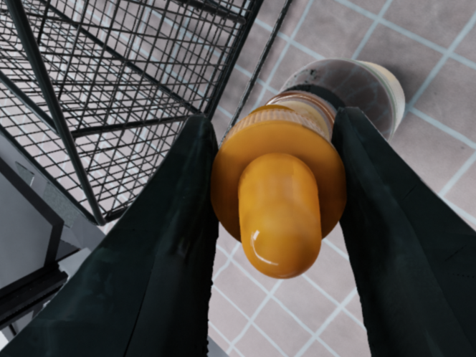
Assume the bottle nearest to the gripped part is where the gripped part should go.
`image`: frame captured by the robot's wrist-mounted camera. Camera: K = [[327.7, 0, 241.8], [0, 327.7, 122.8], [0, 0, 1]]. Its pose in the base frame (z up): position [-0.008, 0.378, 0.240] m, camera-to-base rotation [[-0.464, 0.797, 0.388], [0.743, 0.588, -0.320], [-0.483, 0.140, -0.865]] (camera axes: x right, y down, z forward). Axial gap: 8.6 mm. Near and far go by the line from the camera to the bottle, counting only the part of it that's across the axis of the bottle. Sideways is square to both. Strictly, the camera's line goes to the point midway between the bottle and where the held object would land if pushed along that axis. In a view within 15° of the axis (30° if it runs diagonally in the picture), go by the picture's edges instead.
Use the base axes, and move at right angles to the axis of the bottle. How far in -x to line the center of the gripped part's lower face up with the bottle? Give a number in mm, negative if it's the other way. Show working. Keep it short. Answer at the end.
Move down in the image ≈ -5.1 mm, along [0.40, 0.91, 0.00]
Move away from the camera ≈ 1.6 mm, along [0.91, -0.40, 0.00]
x: -5.1 × 0.4 + 1.6 × 0.91 = -0.6 mm
Answer: 0.6
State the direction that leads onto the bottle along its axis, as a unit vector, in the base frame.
[0.00, 0.00, -1.00]
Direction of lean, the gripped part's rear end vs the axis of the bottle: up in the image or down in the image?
down
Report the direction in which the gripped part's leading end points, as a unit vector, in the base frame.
[0.24, -0.32, -0.91]
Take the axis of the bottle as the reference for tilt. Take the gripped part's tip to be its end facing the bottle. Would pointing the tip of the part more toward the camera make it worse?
No
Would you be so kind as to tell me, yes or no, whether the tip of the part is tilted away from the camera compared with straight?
Yes
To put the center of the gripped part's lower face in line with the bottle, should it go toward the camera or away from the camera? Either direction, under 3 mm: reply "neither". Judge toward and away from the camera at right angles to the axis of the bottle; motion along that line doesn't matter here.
neither
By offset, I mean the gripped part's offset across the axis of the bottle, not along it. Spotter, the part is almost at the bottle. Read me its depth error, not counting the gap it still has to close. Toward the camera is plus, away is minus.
+1.6 mm
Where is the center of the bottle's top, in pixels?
(274, 146)
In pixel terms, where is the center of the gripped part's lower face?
(275, 166)
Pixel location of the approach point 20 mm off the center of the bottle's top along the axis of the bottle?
(241, 163)
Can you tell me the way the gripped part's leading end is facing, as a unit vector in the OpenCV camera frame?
[0.09, -0.12, 0.99]
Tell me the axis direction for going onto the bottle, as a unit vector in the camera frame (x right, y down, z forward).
[0.48, -0.14, 0.86]
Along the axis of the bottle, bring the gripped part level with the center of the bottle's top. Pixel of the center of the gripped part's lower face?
(287, 159)
